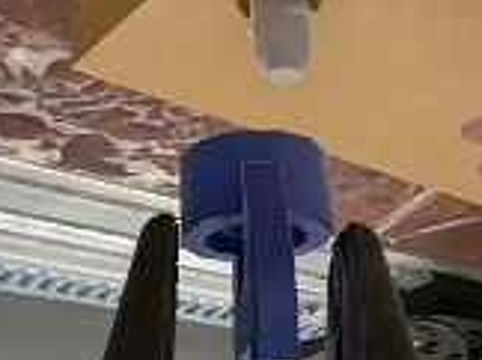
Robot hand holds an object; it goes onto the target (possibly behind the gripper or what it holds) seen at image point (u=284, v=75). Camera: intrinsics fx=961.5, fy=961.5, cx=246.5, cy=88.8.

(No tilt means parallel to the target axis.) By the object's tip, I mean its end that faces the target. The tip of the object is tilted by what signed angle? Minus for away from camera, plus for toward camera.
+3°
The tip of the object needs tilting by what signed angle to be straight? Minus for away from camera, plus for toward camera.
-3°
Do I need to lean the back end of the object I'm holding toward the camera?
Yes.
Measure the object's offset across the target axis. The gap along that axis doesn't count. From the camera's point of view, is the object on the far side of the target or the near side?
The near side
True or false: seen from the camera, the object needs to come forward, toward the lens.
False
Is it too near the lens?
Yes
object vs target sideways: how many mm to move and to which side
5.7 mm, right
